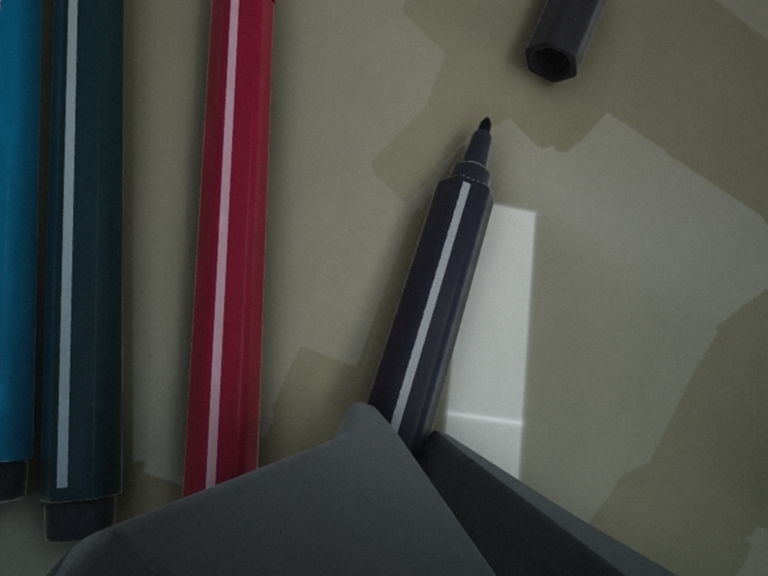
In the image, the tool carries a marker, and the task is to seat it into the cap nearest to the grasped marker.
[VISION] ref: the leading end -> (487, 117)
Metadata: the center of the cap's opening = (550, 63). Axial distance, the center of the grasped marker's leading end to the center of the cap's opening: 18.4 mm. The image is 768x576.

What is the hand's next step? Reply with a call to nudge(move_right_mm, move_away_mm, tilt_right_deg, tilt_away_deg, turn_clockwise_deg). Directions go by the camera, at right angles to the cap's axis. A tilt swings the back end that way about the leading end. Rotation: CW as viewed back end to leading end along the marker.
nudge(7.2, 1.7, -6, 5, 0)

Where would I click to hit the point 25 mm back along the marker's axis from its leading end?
(455, 226)

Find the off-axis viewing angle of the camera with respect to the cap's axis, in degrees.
50

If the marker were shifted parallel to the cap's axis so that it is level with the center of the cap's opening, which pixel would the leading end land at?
(519, 45)

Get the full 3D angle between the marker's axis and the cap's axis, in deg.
8
